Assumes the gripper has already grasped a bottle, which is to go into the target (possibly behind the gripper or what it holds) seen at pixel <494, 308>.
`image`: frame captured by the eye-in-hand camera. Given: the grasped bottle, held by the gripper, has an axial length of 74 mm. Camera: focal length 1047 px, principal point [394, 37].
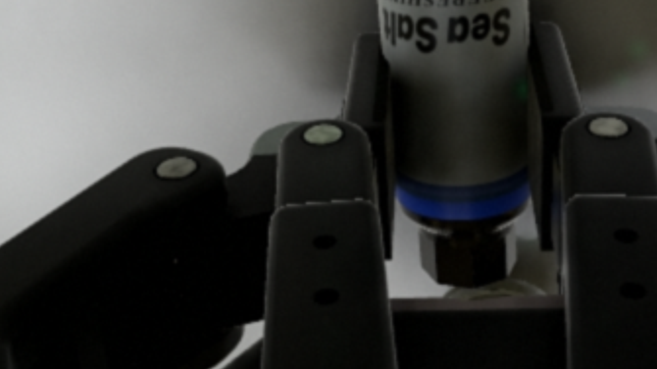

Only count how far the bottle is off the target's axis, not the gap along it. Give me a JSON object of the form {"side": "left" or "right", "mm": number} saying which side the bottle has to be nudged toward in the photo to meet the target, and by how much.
{"side": "right", "mm": 4}

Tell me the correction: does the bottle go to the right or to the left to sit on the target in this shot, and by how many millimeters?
To the right, 4 millimeters

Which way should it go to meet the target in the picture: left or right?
Right

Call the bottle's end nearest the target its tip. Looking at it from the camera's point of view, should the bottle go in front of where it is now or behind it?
front

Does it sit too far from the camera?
Yes.
